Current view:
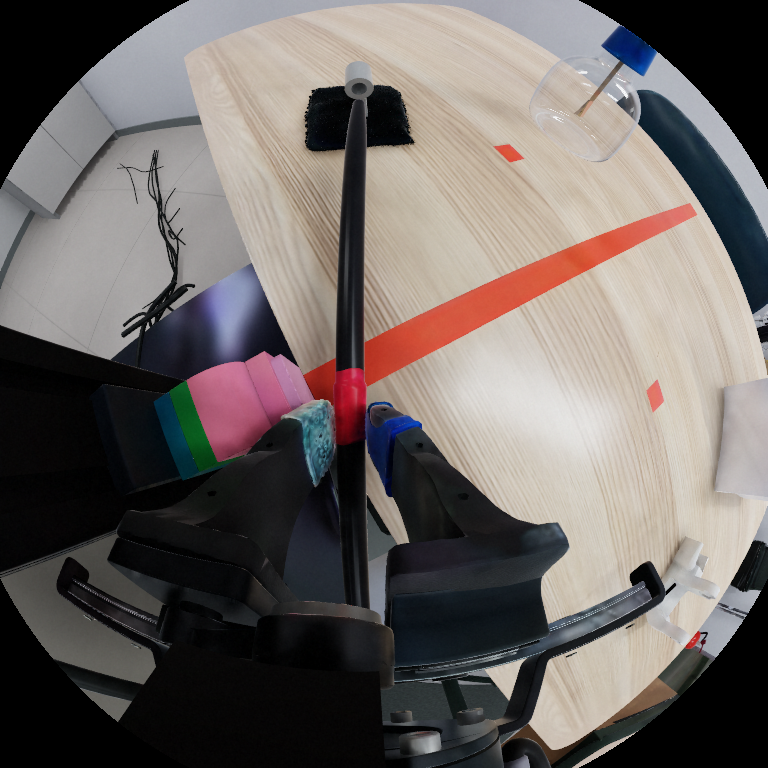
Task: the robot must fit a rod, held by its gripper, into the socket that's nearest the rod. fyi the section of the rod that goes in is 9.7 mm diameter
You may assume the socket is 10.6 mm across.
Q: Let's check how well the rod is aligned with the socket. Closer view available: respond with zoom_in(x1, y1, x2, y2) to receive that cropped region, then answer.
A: zoom_in(320, 50, 420, 150)
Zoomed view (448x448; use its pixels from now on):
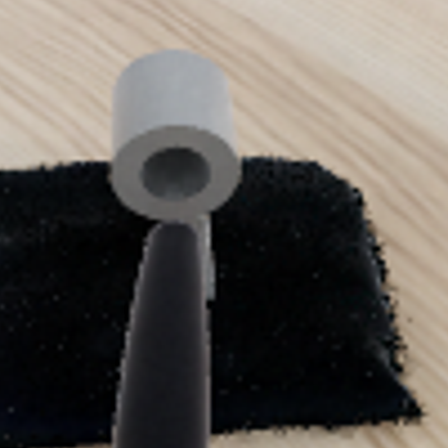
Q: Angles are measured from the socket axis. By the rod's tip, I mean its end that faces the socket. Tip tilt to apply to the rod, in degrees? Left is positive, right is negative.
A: +4°
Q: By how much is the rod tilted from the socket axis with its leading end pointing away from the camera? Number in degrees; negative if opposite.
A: -4
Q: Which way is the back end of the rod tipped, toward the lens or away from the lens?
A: Away from the lens
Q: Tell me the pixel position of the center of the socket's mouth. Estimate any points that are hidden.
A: (175, 174)
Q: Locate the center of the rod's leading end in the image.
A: (174, 232)
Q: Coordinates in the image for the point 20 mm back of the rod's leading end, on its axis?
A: (169, 304)
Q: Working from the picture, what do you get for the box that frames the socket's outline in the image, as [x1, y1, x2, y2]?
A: [140, 147, 210, 200]
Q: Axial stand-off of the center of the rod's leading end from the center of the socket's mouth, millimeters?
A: 21.2 mm
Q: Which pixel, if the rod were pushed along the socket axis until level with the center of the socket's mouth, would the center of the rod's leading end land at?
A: (171, 174)
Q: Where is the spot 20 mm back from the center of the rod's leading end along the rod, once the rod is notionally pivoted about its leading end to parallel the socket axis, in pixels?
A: (178, 297)
